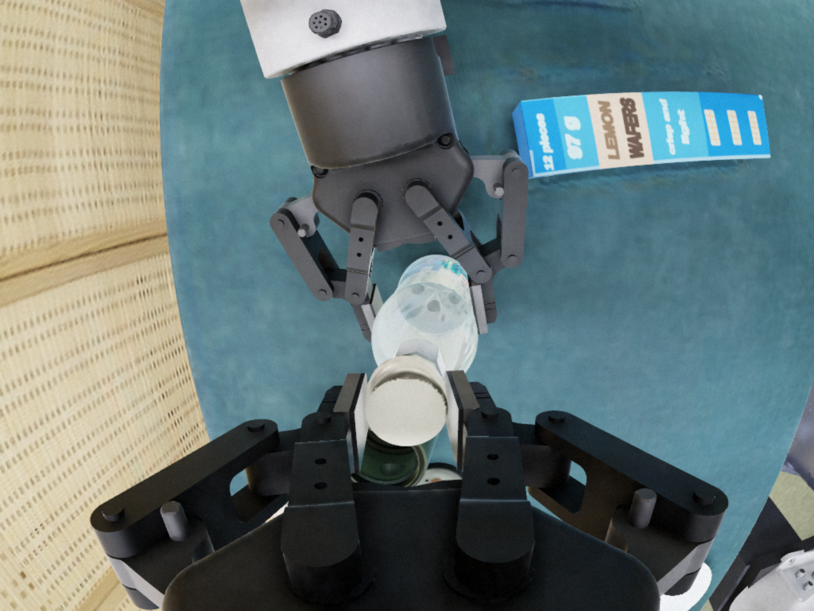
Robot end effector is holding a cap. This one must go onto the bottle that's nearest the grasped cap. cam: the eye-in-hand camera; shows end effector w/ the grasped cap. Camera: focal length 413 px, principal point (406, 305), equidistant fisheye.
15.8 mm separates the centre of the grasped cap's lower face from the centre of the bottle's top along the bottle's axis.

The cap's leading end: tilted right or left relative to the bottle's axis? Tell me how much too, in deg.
left, 8 degrees
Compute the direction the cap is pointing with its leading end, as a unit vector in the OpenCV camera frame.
[-0.02, -0.27, 0.96]
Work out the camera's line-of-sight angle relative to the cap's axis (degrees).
28 degrees
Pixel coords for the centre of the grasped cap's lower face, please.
(405, 389)
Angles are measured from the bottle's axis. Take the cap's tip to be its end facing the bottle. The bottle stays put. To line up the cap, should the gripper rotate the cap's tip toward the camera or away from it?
Rotate the tip 3° toward the camera.
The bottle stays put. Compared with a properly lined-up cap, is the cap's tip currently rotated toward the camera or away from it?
The tip is rotated 3° away from the camera.
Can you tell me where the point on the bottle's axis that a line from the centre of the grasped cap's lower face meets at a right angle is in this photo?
(409, 395)
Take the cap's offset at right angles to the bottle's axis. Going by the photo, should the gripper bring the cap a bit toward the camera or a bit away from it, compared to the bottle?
A bit away from the camera, 2 mm.
